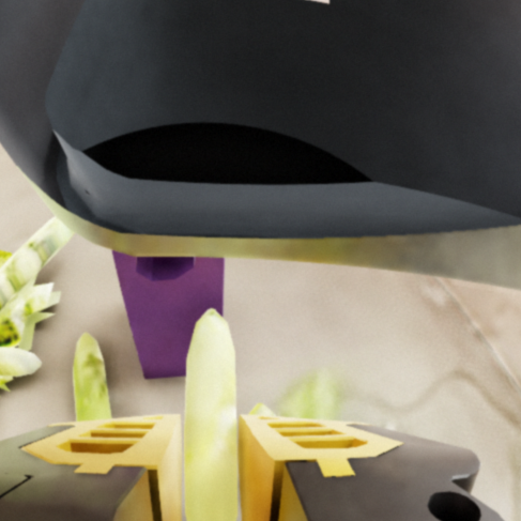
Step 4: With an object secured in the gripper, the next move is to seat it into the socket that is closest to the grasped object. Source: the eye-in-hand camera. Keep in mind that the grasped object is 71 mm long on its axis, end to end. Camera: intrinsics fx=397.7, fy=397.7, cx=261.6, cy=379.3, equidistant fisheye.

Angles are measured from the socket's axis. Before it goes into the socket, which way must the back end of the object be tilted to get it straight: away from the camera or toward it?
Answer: The back end must be tilted 14° toward the camera.

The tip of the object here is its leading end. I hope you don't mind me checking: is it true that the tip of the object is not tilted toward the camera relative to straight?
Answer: No

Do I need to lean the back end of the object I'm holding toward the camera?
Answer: Yes.

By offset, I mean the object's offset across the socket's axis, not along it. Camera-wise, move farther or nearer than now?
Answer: Nearer

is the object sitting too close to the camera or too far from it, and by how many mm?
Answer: too far from the camera, 13.7 mm

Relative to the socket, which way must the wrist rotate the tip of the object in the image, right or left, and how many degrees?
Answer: Left, 5 degrees

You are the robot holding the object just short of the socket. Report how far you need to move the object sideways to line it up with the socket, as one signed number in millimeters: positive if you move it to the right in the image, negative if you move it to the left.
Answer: -12.3 mm
